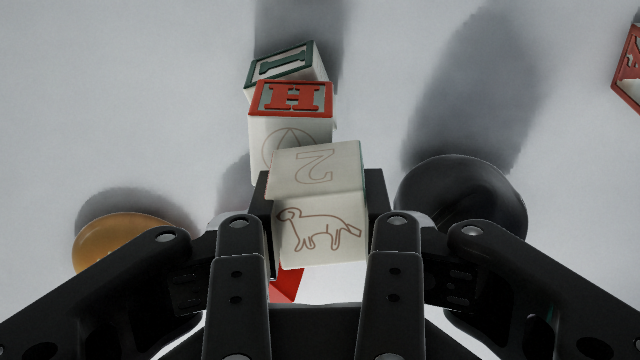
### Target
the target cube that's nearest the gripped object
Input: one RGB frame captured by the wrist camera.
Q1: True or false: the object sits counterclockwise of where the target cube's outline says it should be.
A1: True.

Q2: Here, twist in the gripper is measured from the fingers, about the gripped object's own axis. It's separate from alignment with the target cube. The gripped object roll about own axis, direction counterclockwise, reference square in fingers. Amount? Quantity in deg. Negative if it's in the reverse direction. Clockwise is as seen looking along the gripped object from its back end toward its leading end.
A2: 6.7

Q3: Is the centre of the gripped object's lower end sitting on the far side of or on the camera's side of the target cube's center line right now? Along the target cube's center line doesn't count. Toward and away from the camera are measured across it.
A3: far side
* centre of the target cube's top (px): (290, 153)
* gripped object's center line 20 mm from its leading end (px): (321, 211)
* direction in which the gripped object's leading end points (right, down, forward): [0.02, -0.54, 0.84]
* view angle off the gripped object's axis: 32.9°
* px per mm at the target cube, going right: 2.8
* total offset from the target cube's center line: 1.41 cm
